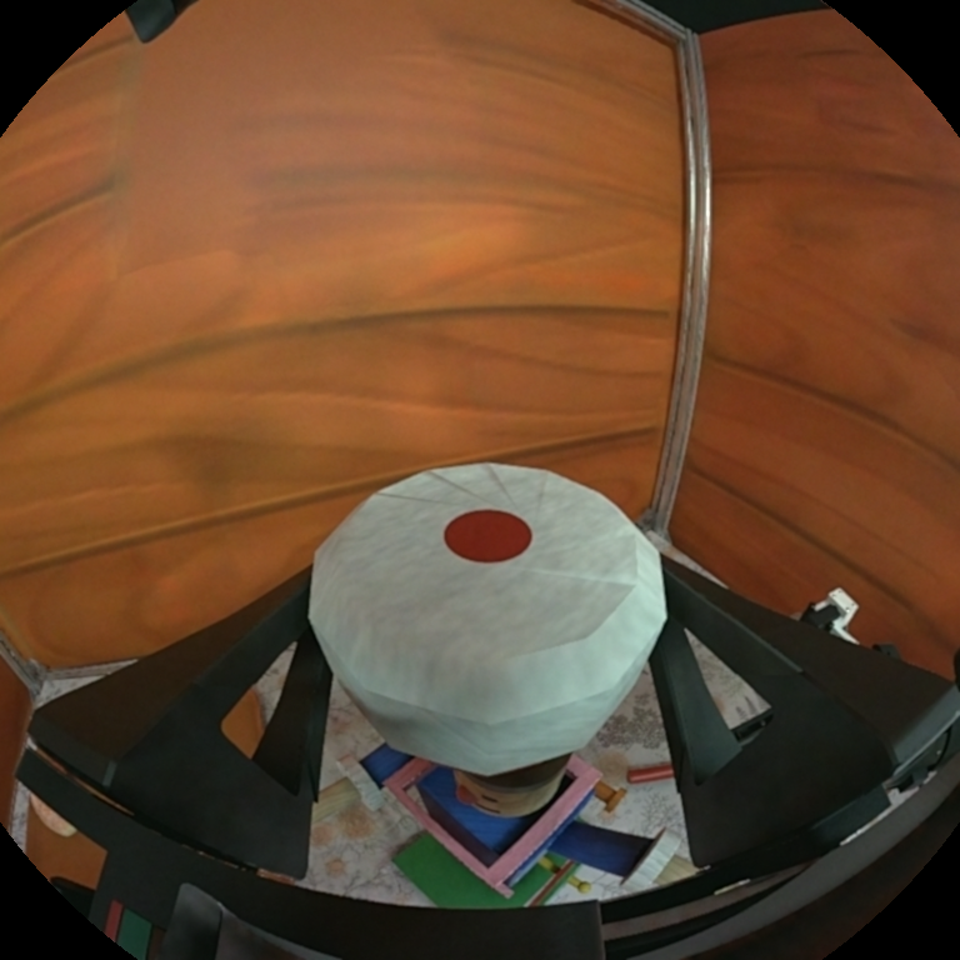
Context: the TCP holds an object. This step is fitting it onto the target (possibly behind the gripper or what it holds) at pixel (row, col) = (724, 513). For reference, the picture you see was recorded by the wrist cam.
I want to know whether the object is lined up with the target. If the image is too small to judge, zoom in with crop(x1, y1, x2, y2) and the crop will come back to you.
crop(240, 450, 640, 850)
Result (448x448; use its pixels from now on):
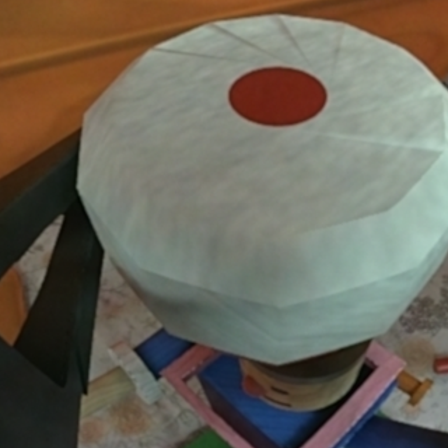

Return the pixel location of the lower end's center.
(275, 268)

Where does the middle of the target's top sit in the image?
(306, 307)

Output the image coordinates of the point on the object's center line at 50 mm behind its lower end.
(277, 135)

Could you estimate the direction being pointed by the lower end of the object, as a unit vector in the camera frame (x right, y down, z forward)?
[0.00, 0.87, 0.49]

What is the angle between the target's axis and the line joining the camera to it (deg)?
28°

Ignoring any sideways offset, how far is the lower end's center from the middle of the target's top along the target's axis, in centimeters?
2.4 cm

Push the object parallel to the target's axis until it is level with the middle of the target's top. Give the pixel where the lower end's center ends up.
(275, 308)

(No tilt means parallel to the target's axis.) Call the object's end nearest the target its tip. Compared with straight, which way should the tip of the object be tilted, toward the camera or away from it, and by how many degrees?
Toward the camera, 2°

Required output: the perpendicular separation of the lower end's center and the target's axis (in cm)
1.0 cm
